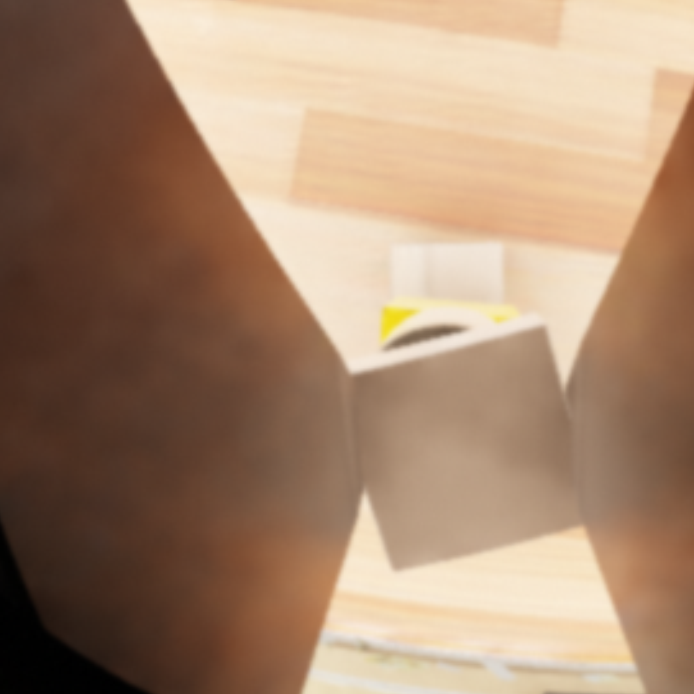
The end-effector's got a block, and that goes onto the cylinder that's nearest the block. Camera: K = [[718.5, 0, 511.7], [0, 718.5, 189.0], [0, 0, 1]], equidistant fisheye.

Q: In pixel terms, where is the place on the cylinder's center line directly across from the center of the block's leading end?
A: (445, 425)
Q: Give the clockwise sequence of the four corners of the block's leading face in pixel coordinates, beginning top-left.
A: (346, 360), (536, 311), (584, 487), (400, 534)
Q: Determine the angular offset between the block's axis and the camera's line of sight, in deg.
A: 15.1 degrees
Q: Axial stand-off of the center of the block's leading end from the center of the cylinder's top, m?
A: Can't tell exactly from nearly end-on: probably 0.0000 to 0.0110 m. A side view would settle it.
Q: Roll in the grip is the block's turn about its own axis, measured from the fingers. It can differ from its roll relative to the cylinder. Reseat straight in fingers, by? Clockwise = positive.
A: +12.9°
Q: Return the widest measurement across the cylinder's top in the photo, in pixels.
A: 192 px
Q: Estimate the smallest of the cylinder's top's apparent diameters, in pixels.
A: 183 px
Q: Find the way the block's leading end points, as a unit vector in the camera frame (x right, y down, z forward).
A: [-0.06, 0.07, 1.00]
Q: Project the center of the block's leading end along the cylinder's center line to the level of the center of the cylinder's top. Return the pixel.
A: (466, 419)
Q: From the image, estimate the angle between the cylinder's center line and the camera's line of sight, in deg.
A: 14.1 degrees
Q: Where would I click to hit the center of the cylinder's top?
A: (446, 417)
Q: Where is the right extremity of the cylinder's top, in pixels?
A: (543, 416)
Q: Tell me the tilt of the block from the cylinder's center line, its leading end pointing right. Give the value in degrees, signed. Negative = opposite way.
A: +0.3
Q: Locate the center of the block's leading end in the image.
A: (466, 427)
